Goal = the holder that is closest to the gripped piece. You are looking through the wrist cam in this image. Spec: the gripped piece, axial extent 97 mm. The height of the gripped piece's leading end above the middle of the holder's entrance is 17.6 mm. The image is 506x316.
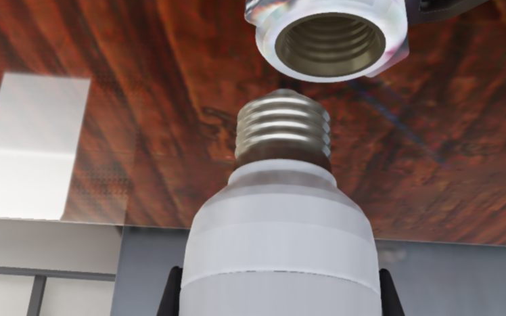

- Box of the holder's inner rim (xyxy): [281, 16, 379, 74]
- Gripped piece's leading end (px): [284, 97]
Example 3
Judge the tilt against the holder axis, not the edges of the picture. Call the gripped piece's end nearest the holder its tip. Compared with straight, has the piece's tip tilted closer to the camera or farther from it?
Farther from the camera.
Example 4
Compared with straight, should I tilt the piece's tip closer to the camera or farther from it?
Closer to the camera.
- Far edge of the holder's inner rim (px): [327, 74]
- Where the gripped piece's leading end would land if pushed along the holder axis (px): [285, 47]
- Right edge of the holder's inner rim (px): [379, 47]
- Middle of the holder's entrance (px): [329, 47]
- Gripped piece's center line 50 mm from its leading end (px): [280, 267]
